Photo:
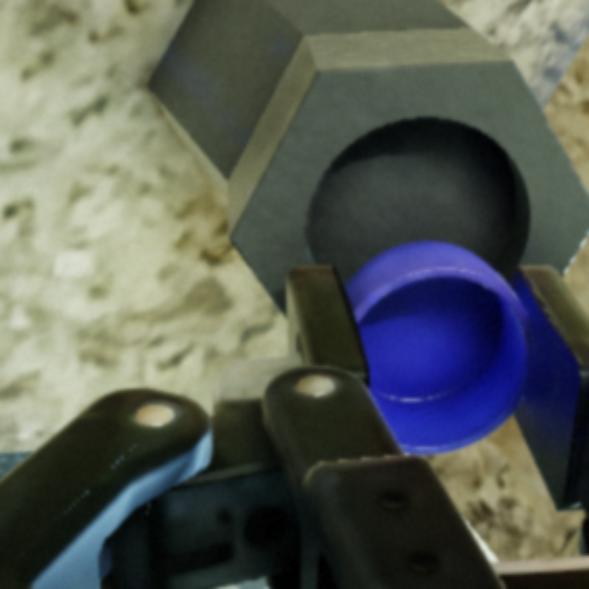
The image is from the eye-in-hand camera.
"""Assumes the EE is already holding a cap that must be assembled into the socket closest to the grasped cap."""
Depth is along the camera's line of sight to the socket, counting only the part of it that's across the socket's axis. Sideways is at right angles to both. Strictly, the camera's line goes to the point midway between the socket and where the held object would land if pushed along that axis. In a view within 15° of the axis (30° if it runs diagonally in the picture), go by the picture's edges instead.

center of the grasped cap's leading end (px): (418, 323)
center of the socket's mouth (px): (419, 227)
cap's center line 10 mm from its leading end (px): (430, 348)
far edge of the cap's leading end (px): (450, 396)
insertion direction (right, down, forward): [-0.04, -0.36, 0.93]
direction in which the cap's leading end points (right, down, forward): [-0.05, -0.31, 0.95]
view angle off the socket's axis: 22.1 deg
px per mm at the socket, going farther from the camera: 6.0
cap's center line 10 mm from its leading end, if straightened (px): (429, 351)
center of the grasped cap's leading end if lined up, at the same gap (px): (424, 237)
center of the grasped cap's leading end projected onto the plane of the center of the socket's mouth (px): (414, 312)
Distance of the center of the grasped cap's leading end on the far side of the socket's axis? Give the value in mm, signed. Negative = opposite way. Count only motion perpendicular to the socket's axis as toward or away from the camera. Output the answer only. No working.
+13.0
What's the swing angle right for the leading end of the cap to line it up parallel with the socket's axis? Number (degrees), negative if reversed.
+1.8
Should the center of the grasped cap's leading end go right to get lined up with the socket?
yes
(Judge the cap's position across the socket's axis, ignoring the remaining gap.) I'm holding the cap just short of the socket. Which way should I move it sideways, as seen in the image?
Right.
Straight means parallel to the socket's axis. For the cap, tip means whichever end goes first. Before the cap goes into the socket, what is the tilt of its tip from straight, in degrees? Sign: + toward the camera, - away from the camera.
-2.6°
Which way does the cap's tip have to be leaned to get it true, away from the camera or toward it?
Toward
